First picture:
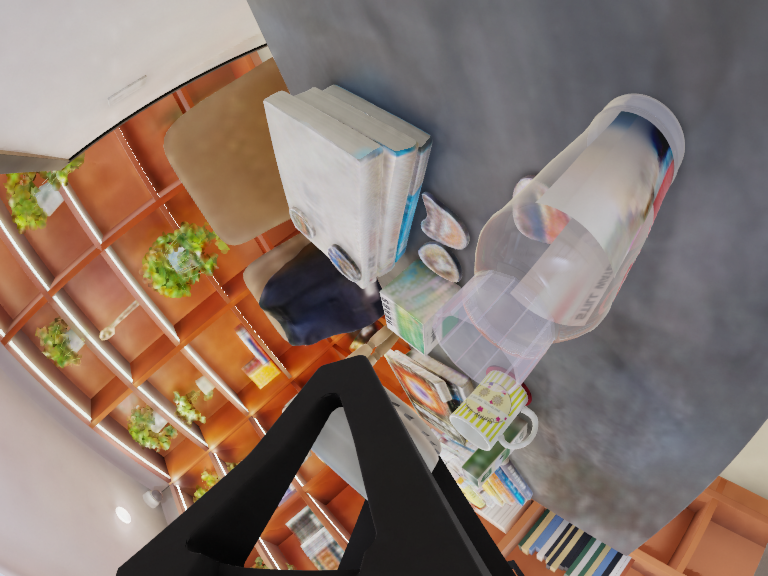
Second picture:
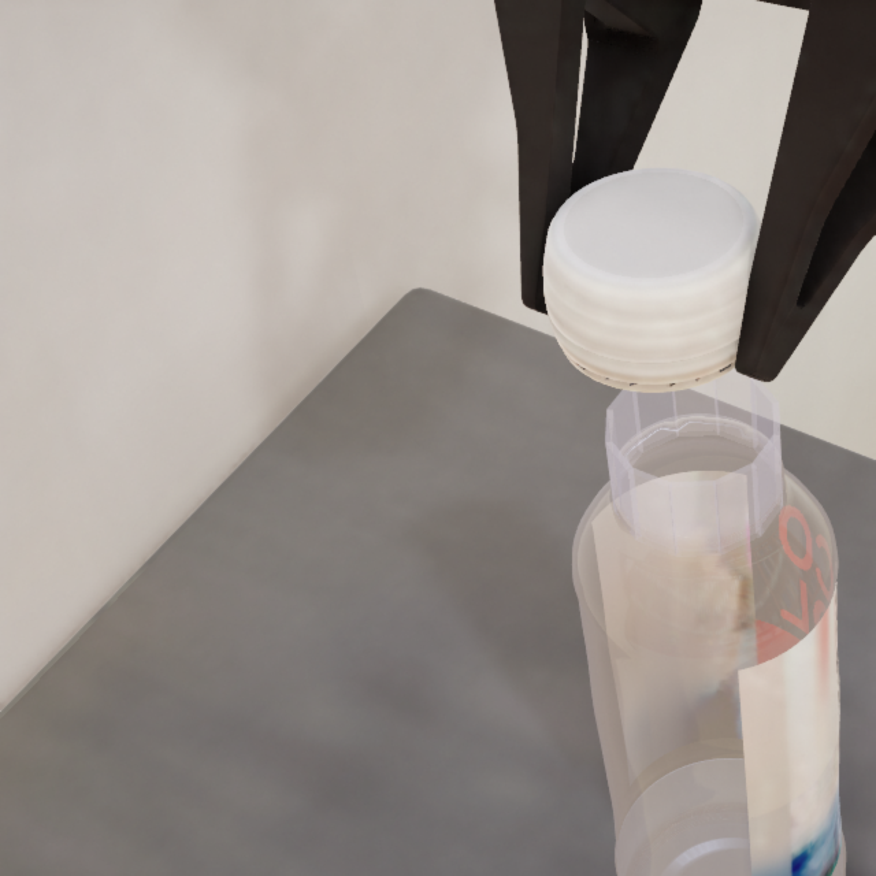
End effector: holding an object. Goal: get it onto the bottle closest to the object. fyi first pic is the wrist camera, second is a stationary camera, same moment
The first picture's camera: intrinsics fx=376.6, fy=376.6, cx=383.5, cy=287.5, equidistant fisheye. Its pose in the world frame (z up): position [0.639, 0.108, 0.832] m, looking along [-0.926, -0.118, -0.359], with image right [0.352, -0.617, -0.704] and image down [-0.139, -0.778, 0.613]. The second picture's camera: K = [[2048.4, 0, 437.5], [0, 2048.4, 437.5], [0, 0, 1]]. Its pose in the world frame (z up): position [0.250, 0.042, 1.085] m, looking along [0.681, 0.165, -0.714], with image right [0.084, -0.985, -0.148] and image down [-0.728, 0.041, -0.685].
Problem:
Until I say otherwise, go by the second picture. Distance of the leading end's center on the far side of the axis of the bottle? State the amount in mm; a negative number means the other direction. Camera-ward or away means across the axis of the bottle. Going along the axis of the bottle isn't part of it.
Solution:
-4.3
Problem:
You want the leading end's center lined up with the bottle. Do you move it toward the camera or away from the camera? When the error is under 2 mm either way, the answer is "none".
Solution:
away
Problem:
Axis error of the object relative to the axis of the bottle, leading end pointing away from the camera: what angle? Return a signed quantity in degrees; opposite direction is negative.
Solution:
-4
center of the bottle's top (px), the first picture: [474, 355]
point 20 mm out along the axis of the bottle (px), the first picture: [432, 399]
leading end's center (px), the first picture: [392, 412]
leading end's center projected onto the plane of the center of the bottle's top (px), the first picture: [458, 344]
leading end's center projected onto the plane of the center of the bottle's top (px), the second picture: [669, 439]
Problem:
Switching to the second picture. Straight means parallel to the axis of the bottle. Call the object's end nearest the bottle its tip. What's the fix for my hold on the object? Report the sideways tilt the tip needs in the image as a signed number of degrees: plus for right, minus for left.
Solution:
2°
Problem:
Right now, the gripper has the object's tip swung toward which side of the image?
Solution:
Left
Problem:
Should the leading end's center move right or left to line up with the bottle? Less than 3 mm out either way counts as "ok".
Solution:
right
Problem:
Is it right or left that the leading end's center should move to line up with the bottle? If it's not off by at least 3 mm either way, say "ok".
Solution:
right
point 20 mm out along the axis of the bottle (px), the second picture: [686, 351]
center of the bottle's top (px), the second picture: [692, 422]
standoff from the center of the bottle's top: 31.1 mm
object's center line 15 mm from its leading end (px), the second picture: [655, 265]
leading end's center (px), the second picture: [658, 328]
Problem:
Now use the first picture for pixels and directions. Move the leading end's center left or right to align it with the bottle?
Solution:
right
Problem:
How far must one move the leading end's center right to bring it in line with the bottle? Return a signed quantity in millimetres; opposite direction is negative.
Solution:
6.0
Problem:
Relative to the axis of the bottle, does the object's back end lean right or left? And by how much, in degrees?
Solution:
right, 3°
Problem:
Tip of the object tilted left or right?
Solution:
Left
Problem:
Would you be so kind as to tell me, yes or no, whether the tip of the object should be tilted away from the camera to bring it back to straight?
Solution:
No
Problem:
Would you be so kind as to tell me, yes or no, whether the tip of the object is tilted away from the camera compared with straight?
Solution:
Yes
